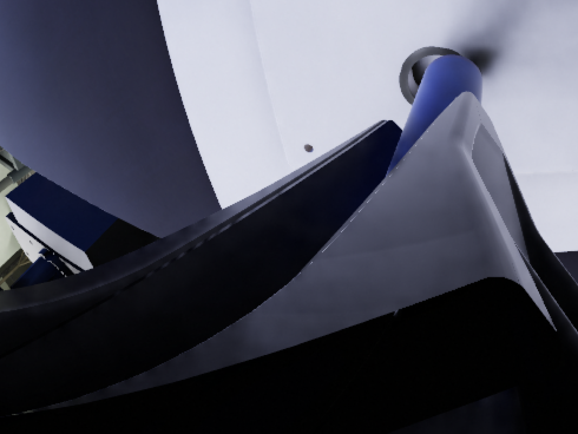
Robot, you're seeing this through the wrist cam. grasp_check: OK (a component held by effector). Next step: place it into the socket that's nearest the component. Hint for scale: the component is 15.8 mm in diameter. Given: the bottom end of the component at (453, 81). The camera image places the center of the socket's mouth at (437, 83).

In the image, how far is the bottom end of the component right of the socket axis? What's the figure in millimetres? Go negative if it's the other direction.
4.1
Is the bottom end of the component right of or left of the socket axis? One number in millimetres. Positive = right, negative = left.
4.1
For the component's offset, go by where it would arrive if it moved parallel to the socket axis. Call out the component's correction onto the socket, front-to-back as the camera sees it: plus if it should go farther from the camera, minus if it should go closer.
+4.7 mm
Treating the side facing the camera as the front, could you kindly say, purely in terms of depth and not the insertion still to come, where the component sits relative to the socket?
In front of it
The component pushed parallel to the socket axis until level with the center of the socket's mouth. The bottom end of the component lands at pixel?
(454, 71)
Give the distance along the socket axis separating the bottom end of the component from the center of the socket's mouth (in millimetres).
6.5 mm
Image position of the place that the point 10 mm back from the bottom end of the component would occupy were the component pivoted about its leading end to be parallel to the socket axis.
(449, 98)
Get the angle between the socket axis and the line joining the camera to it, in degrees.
26.1°
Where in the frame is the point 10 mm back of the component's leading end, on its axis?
(449, 99)
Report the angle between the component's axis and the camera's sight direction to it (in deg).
25.8°
